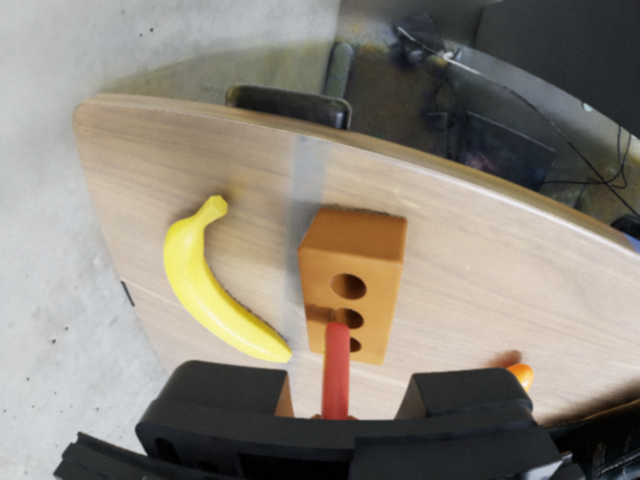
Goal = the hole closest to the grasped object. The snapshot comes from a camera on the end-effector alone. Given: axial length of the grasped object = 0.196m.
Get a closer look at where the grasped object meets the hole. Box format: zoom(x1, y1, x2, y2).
zoom(250, 260, 410, 420)
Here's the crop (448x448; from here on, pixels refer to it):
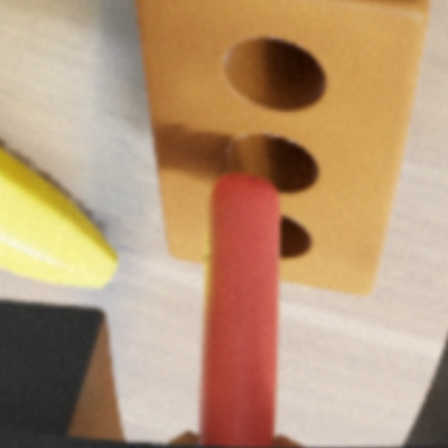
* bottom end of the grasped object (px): [243, 182]
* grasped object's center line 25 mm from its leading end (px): [231, 287]
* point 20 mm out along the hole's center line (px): [248, 241]
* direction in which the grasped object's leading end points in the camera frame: [0.13, -0.64, 0.76]
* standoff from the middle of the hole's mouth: 5.9 mm
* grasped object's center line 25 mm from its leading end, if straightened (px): [211, 282]
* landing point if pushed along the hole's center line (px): [250, 161]
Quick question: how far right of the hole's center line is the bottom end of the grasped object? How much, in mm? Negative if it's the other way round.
-4.5
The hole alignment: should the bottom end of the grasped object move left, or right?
right
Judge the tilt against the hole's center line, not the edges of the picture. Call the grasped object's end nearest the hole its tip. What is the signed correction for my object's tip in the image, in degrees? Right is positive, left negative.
9°
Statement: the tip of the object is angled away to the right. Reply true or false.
false
